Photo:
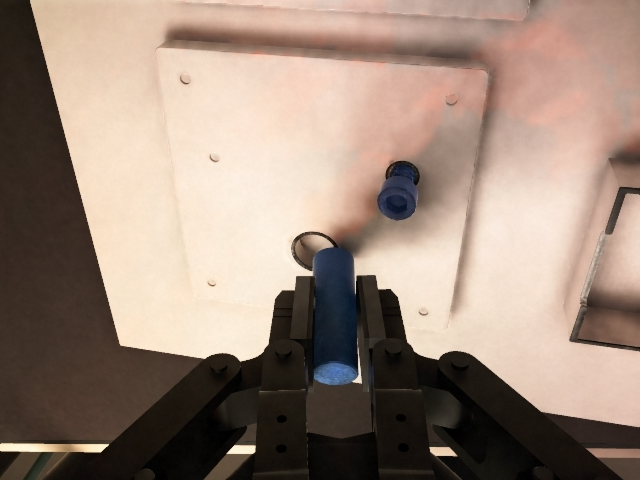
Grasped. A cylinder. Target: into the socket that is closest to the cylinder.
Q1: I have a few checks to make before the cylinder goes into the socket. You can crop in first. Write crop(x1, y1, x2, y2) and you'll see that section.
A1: crop(240, 180, 440, 380)
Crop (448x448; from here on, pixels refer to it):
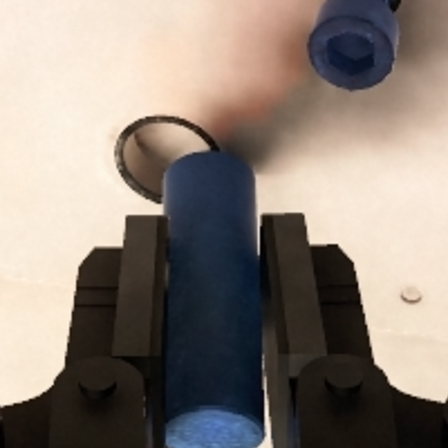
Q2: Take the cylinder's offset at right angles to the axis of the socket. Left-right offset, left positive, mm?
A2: -7.7 mm
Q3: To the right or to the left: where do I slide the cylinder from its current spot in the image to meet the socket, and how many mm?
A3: To the left, 7.7 mm
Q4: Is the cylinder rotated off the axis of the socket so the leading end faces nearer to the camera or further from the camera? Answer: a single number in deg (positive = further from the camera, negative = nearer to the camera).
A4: -10
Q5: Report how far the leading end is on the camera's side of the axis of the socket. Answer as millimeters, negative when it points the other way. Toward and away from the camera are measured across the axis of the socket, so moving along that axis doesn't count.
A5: 3.6
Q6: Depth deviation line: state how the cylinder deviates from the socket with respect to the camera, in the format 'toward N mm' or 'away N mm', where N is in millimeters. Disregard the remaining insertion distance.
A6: toward 3.6 mm
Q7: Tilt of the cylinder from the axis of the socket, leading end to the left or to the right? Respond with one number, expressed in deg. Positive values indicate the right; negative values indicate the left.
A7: -14
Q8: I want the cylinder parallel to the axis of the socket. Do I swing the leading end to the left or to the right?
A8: Right
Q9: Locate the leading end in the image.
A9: x=209, y=179
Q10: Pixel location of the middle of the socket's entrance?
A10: x=168, y=161
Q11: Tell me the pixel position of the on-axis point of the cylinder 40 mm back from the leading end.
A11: x=211, y=381
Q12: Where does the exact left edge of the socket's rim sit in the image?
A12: x=123, y=146
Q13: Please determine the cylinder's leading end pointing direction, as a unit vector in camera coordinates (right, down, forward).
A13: [0.01, -0.74, 0.67]
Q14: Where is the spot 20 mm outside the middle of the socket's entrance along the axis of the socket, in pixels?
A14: x=143, y=231
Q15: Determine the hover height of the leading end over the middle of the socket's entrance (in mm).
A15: 5.7 mm
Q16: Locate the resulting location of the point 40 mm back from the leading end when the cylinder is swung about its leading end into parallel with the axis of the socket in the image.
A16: x=159, y=338
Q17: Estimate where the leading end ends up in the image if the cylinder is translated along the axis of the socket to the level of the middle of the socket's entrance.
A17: x=215, y=160
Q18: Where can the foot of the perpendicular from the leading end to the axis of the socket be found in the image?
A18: x=161, y=180
